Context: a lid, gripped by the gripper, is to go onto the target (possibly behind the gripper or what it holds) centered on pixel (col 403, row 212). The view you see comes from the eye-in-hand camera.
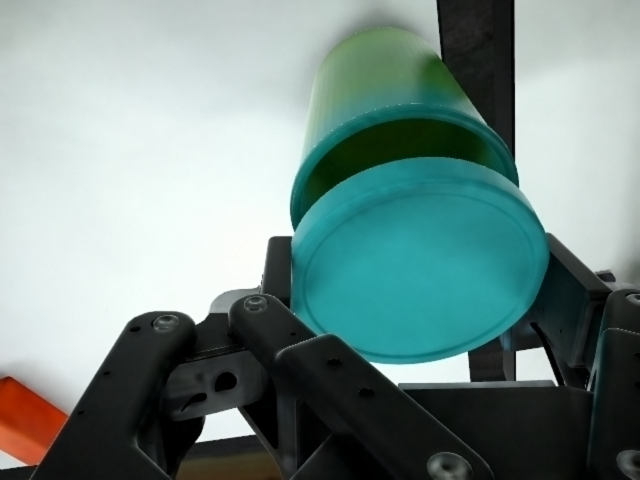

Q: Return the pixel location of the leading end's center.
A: (411, 262)
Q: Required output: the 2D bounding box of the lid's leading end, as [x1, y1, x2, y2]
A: [288, 156, 538, 341]
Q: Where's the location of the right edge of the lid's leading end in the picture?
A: (539, 235)
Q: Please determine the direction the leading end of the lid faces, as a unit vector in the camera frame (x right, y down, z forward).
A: [-0.04, -0.65, 0.76]
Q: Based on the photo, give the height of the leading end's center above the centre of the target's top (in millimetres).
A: 11
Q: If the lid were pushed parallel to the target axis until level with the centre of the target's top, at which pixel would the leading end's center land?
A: (406, 238)
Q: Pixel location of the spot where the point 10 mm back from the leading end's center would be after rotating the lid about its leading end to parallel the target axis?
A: (417, 287)
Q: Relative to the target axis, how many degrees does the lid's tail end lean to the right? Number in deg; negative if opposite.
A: 1
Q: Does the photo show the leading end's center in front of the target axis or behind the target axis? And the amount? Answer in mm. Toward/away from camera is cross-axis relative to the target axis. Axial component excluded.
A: 11 mm behind
